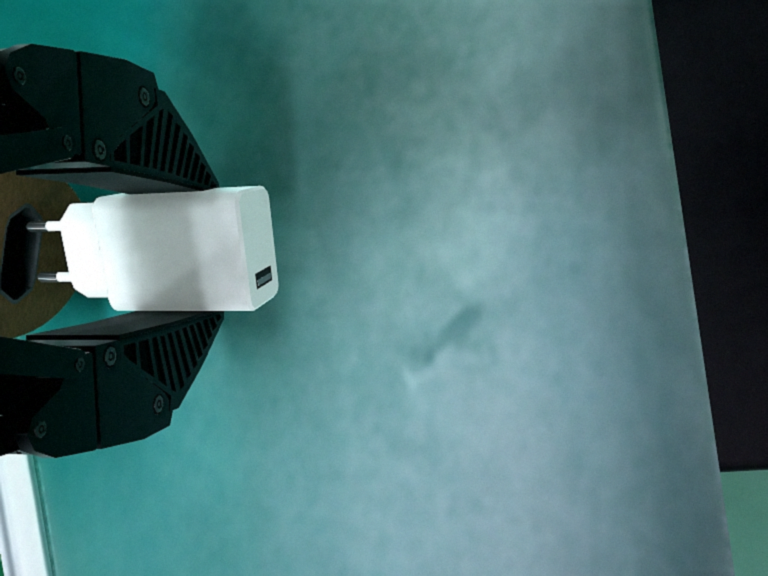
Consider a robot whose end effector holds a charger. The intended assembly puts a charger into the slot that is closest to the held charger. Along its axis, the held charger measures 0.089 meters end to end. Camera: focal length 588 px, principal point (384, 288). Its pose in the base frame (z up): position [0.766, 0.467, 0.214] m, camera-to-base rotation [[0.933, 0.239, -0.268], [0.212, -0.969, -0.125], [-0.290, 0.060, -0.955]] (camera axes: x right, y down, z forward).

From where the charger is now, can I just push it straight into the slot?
Not yet. Swing the charger's rear end 15 deg toward the bottom of the picture, pivoting on its leading end. Shift the charger 1.9 mm toward the bottom of the picture and 0.5 mm further from the camera. Then slide it straight in.
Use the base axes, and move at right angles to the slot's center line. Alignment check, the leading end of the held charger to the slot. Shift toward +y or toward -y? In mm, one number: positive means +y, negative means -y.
-2.0
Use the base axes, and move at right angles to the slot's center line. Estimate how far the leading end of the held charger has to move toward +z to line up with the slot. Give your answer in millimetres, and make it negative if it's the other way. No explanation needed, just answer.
0.0
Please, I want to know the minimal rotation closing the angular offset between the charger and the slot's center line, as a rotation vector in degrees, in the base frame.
[0, -4, -14]
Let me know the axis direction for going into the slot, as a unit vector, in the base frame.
[-1.00, 0.00, 0.00]
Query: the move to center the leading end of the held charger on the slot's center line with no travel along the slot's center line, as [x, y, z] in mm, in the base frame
[0.0, -2.0, 0.0]
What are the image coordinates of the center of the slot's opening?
(21, 254)
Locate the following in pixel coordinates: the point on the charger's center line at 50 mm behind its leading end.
(155, 249)
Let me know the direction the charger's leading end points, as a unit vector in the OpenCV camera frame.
[-0.98, 0.01, 0.22]
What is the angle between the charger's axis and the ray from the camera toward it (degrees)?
47 deg
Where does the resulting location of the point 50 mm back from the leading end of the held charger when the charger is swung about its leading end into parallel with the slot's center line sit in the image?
(146, 284)
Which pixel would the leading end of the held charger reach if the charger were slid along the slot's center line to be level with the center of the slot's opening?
(22, 249)
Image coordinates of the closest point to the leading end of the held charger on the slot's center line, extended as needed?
(32, 257)
